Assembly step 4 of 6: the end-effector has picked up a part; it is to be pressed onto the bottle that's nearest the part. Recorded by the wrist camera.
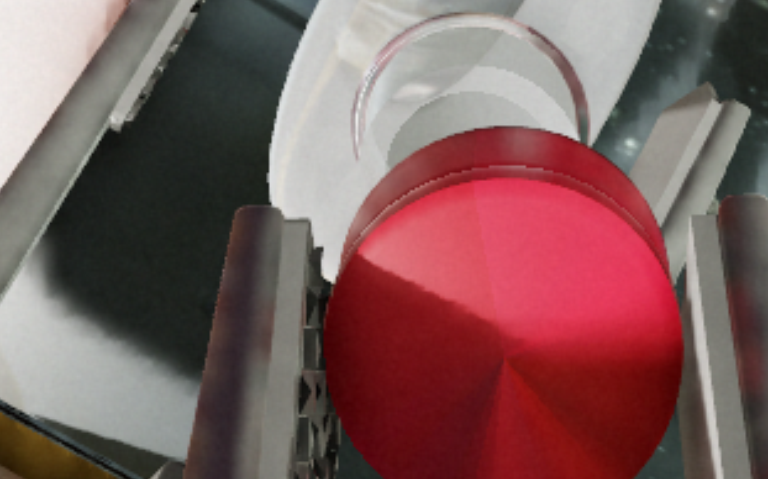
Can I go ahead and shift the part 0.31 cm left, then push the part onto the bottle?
No. Swing the part's back end 4.7° farther from the camera, pivoting on its leading end. Then make that move, and guide it straight on.
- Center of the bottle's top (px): [471, 174]
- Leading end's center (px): [506, 289]
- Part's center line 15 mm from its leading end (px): [505, 346]
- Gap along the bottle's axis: 3.48 cm
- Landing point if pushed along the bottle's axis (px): [498, 168]
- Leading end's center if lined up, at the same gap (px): [472, 297]
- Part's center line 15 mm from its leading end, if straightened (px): [510, 360]
